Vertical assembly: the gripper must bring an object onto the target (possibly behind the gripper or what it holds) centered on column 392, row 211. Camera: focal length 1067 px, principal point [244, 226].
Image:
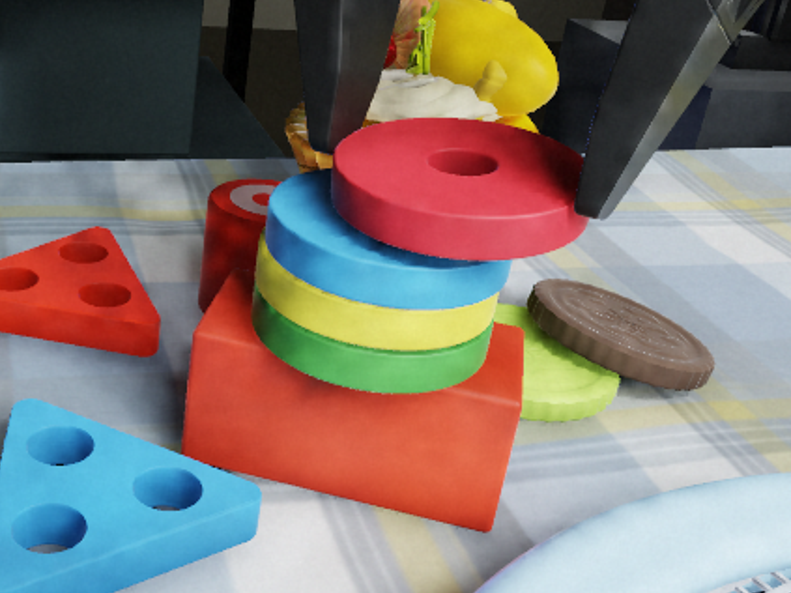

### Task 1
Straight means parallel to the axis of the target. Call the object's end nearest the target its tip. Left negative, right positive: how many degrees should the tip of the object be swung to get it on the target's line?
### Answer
-4°
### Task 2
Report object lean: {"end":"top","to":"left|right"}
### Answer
{"end":"top","to":"left"}
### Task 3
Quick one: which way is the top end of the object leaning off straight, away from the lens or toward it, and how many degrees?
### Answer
Toward the lens, 3°
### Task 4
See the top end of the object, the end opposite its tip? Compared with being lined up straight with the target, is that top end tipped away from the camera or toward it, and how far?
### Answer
Toward the camera, 3 degrees.
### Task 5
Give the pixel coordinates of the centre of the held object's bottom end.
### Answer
[457, 202]
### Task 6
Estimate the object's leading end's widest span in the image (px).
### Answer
259 px
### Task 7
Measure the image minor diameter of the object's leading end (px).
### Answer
104 px
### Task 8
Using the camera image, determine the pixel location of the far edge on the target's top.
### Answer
[403, 170]
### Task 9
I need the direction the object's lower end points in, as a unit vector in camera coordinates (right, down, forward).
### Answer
[-0.02, 0.90, 0.44]
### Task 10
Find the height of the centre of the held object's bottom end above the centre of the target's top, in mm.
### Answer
4.0 mm
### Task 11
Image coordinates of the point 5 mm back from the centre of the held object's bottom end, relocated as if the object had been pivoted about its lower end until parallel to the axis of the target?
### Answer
[462, 176]
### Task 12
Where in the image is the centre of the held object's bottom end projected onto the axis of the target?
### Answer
[396, 190]
